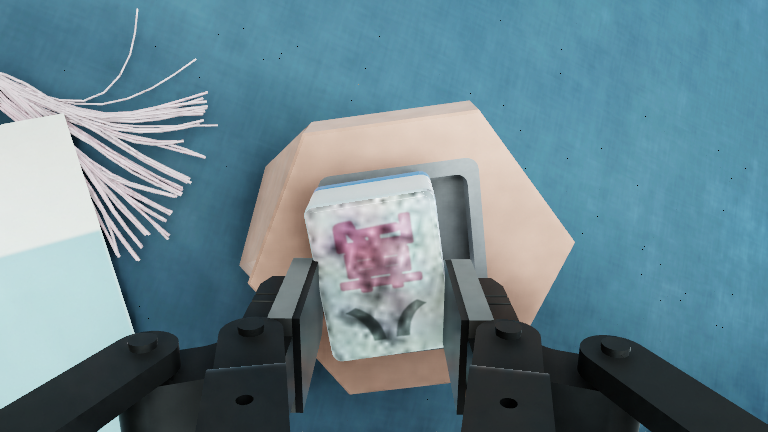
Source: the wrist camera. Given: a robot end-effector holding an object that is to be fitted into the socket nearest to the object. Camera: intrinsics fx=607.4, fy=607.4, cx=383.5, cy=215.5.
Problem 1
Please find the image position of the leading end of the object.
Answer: (382, 251)
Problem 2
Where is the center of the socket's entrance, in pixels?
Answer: (409, 263)
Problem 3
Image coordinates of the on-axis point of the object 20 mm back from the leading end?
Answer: (381, 278)
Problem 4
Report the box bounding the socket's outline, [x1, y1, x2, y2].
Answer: [330, 173, 482, 345]
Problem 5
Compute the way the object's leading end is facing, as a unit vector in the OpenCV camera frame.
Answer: [0.01, -0.29, 0.96]
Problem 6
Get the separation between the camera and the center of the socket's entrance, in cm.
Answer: 17.7 cm
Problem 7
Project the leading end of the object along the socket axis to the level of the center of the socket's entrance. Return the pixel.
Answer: (382, 248)
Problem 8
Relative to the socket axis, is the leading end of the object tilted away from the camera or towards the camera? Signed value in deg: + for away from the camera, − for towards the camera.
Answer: +1
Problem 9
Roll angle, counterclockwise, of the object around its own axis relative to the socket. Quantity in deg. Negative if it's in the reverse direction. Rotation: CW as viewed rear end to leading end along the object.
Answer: +1
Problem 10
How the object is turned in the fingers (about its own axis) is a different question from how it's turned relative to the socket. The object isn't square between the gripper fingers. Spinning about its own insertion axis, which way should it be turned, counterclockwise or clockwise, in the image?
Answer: clockwise
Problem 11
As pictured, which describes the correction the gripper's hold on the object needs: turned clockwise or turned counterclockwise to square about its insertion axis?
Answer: It needs to be turned clockwise.
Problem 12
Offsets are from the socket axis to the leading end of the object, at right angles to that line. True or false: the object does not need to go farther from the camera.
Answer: False
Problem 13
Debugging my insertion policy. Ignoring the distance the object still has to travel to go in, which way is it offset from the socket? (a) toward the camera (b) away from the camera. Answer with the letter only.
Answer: a
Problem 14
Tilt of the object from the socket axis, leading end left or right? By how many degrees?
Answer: 0 degrees
